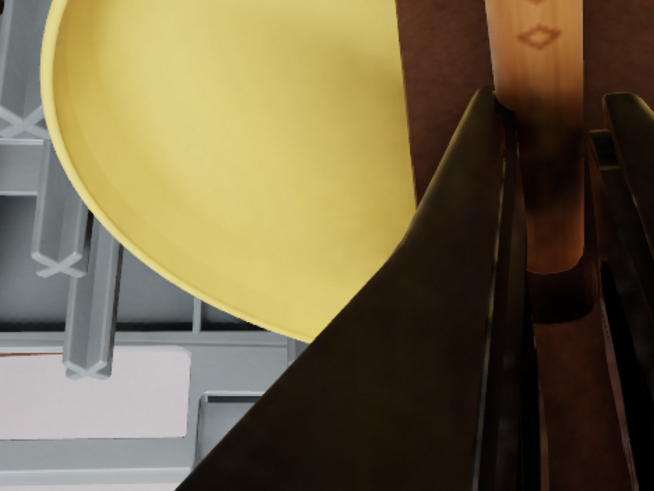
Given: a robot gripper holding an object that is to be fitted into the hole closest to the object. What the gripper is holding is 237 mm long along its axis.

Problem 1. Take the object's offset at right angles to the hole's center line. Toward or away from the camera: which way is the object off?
Away from the camera
